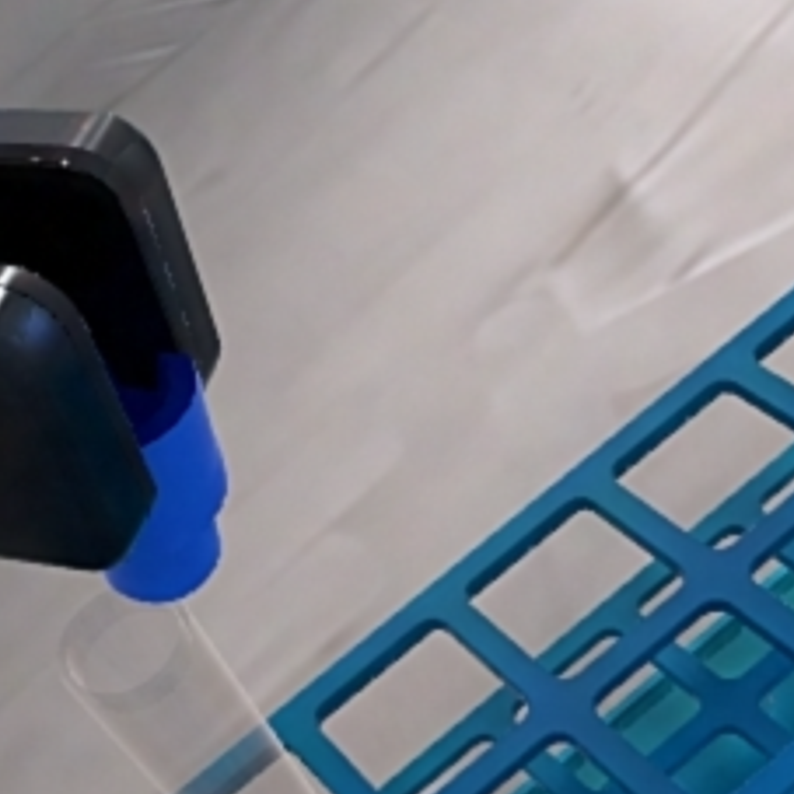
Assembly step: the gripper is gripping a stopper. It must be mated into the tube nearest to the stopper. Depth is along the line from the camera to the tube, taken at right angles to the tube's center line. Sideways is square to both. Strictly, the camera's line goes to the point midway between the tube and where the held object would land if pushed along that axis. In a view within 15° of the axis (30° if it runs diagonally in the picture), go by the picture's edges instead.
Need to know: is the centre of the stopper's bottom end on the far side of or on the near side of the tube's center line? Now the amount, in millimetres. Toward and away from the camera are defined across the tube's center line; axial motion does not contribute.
Far side, 3.0 mm
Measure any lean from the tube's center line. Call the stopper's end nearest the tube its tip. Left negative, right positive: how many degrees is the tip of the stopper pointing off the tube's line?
-10°
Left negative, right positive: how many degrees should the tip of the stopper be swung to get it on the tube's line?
10°
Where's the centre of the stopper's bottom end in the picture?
(163, 560)
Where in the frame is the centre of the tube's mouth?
(122, 641)
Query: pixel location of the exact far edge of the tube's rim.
(97, 605)
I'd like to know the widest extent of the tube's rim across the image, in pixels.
122 px
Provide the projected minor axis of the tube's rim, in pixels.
89 px
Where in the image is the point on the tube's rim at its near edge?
(149, 679)
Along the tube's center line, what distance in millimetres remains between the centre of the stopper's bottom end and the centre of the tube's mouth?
1.7 mm
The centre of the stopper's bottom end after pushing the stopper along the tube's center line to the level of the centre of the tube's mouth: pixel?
(172, 572)
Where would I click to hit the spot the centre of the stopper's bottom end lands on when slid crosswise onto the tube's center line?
(113, 630)
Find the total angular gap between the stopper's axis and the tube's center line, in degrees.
11°
